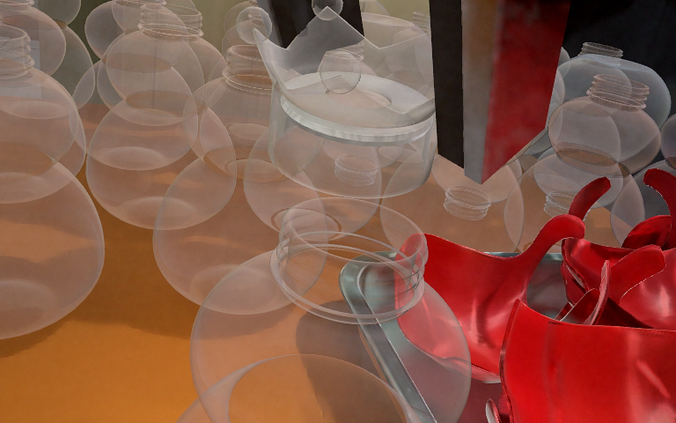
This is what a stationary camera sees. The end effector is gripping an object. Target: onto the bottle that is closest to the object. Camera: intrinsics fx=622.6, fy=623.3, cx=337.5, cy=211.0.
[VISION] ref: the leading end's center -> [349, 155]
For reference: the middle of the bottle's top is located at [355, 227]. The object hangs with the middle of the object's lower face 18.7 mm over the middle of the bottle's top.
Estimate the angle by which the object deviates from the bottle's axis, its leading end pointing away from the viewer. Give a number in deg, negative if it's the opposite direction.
8
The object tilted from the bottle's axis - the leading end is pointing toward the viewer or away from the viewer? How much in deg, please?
8 degrees away
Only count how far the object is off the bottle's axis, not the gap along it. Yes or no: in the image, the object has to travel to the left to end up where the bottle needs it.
No
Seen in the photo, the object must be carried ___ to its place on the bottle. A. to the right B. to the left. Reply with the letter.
A
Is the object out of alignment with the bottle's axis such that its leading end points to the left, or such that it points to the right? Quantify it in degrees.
2 degrees right
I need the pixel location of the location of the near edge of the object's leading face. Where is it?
[341, 197]
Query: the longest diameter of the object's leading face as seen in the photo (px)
163
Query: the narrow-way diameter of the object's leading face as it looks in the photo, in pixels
77
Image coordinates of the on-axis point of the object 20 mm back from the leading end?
[361, 74]
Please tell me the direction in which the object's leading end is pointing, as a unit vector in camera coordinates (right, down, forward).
[-0.12, 0.83, 0.54]
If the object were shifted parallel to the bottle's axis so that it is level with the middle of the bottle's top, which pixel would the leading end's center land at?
[336, 225]
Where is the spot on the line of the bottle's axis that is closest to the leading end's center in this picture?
[369, 157]
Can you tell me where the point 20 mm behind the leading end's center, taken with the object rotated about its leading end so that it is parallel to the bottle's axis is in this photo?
[365, 72]
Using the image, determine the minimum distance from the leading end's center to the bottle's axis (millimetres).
4.7
